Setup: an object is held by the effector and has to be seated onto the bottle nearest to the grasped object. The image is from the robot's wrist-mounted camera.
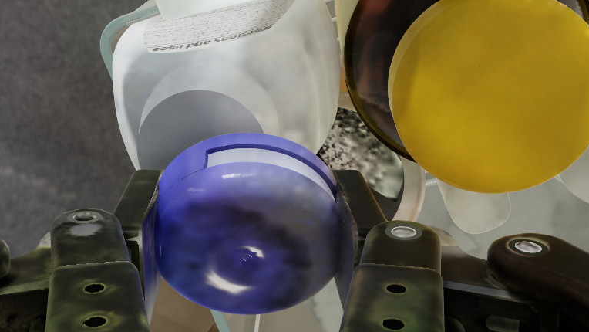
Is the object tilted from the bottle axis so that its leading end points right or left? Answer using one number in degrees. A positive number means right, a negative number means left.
-8.1
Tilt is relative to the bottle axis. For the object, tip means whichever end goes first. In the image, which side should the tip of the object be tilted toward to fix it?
Right
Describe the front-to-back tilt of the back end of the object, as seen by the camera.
Leaning away from the camera
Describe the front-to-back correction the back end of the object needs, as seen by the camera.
Leaning toward the camera
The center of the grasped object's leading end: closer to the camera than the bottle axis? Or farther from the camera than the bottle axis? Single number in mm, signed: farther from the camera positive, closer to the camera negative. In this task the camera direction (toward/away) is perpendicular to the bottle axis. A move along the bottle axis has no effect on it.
3.7
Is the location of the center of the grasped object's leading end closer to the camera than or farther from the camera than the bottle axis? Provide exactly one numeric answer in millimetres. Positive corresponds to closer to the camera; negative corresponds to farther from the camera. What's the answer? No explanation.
-3.7
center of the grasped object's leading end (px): [247, 205]
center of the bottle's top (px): [201, 153]
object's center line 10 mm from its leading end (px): [247, 238]
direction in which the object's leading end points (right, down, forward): [0.01, -0.58, 0.81]
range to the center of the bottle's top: 17.0 cm
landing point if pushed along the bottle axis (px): [252, 182]
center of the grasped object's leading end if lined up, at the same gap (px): [193, 173]
